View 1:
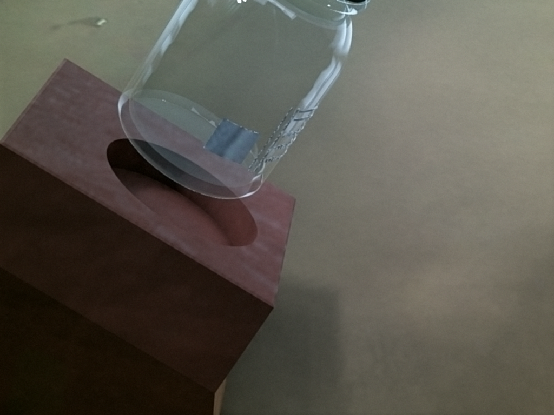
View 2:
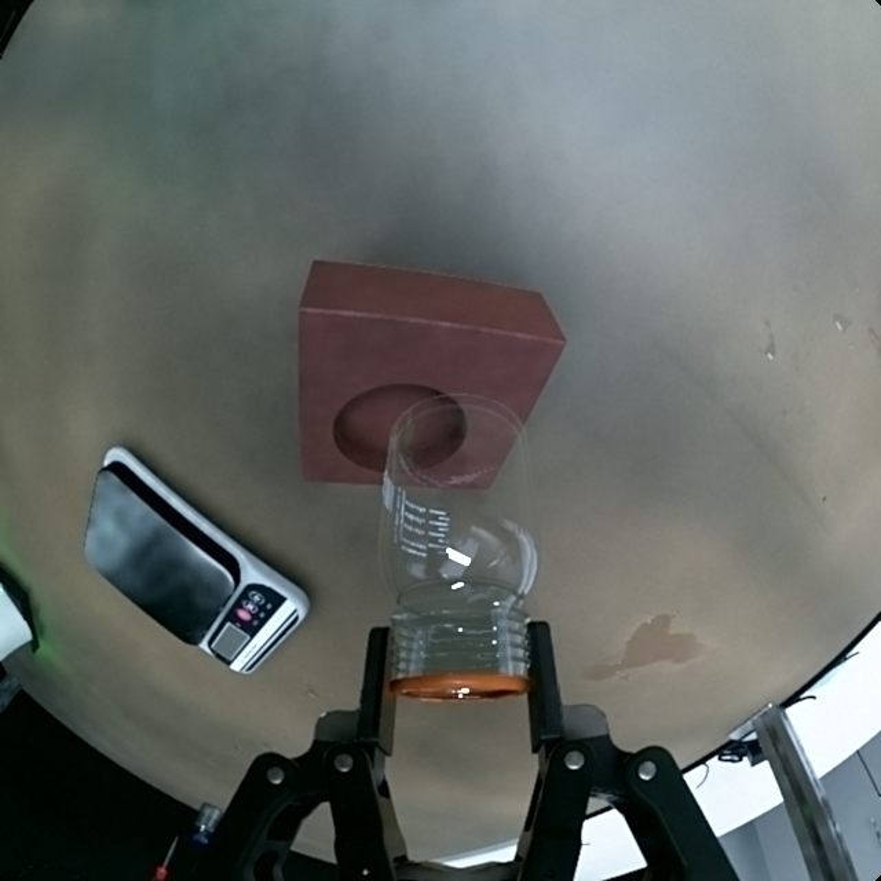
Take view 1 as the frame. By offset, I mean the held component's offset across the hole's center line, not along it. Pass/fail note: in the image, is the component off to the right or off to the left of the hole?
Off to the left

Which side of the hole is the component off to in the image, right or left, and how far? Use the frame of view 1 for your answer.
Left, 7 mm

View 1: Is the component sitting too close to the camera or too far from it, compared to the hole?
Too far

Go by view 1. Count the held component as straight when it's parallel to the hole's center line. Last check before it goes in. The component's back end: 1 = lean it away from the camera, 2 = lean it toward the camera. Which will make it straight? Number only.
1
